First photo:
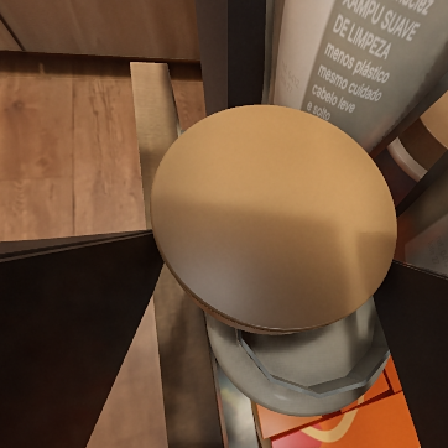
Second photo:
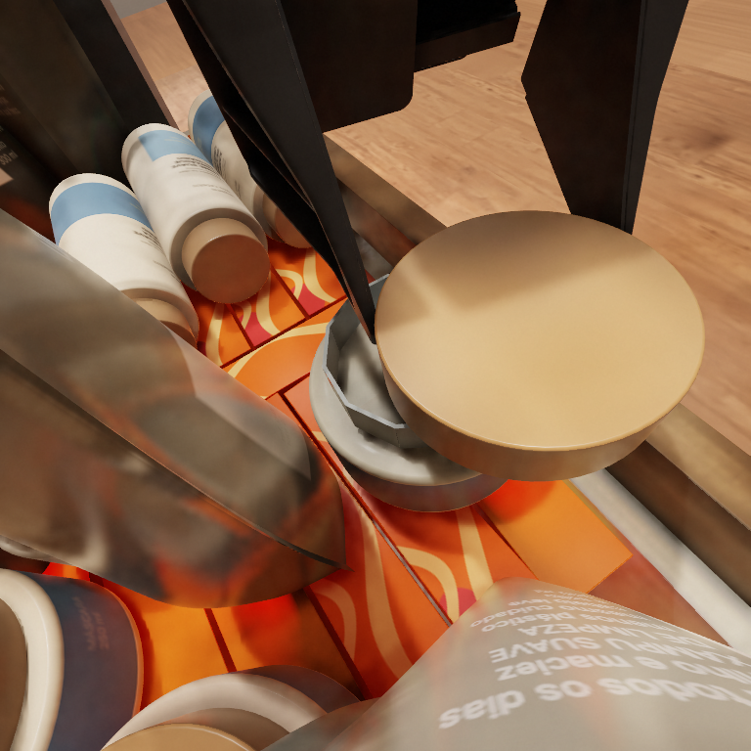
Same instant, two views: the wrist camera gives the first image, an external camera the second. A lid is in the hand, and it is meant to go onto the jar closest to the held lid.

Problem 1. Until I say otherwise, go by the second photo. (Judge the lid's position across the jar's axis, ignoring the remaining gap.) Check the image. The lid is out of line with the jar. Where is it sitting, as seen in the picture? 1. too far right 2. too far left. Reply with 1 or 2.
1

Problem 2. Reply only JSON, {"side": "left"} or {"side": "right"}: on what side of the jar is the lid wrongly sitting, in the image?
{"side": "right"}

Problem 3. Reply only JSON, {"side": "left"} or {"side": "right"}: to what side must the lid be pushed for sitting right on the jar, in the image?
{"side": "left"}

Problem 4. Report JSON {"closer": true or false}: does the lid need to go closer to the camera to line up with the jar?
{"closer": false}

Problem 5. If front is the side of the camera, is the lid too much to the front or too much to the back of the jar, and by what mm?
Too much to the front, 12.7 mm.
